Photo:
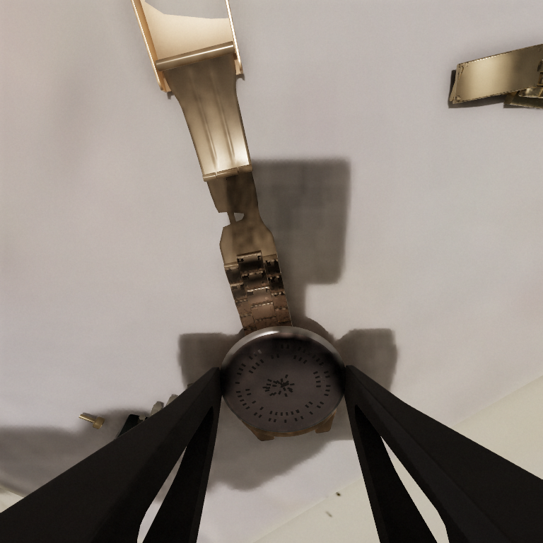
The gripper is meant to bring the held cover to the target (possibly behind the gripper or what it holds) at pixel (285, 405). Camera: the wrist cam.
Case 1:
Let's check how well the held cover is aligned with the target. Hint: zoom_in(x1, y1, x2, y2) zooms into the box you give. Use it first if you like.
zoom_in(160, 160, 490, 490)
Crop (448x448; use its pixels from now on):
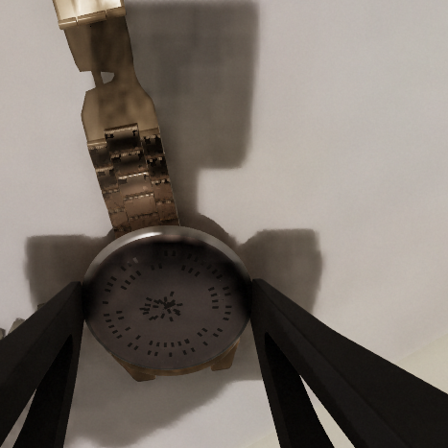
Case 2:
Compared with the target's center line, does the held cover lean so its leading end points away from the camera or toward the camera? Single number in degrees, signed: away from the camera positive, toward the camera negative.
8
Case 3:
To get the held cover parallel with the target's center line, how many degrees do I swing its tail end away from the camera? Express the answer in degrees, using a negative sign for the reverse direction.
8
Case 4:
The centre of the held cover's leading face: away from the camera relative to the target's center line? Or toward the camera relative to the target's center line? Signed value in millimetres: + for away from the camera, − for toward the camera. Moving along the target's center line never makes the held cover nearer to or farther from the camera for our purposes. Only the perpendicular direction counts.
-28.0
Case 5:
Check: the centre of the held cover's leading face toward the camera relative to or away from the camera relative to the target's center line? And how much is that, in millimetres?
28.0 mm toward
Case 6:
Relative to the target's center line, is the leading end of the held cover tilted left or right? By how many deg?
1° right
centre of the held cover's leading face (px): [166, 300]
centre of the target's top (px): [170, 333]
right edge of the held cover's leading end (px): [252, 296]
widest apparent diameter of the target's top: 139 px
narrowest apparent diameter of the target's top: 94 px
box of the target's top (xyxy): [101, 282, 240, 376]
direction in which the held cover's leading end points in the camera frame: [0.01, -0.30, 0.95]
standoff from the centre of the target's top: 9.9 mm
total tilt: 8°
